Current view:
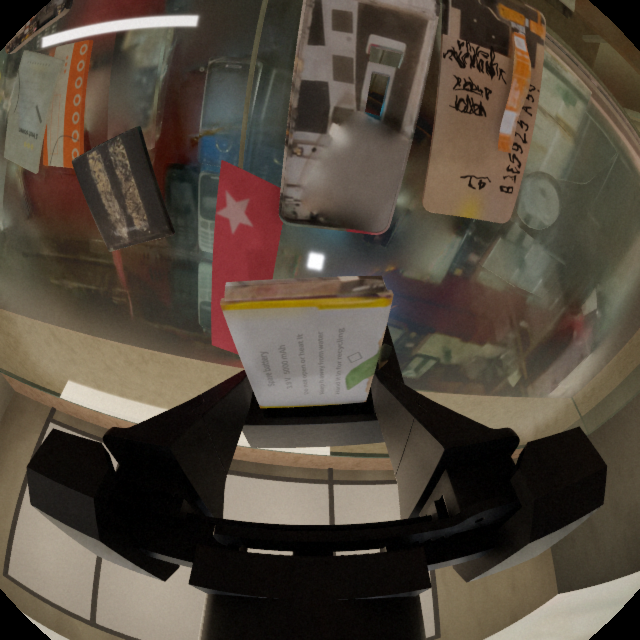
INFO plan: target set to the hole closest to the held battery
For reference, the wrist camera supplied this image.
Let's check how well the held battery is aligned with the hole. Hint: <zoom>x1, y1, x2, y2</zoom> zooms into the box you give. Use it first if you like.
<zoom>170, 200, 440, 470</zoom>
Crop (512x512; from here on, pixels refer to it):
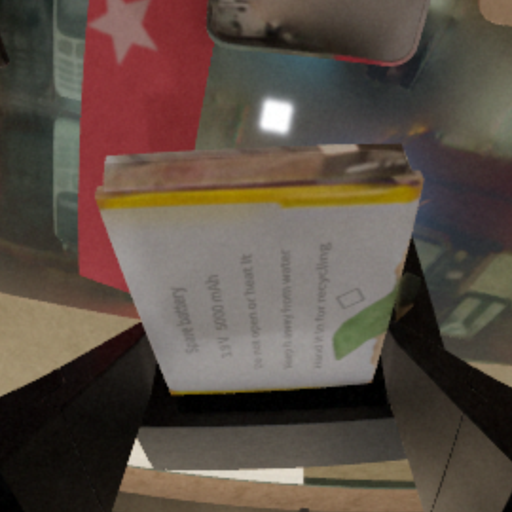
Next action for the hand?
Tilt the held battery's tail end 5° away from the viewer, pivoting on its leading end. Move the held battery 4.3 mm to the right and 3.1 mm toward the viewer. Then push it straight in.
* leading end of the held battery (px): (271,386)
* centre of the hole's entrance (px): (285,397)
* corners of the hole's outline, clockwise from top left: (178,387), (390,378), (395,403), (176,412)
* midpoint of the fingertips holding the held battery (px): (274,334)
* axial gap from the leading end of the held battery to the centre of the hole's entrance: 1.7 mm
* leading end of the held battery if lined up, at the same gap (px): (285,394)
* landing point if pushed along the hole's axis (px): (271,389)
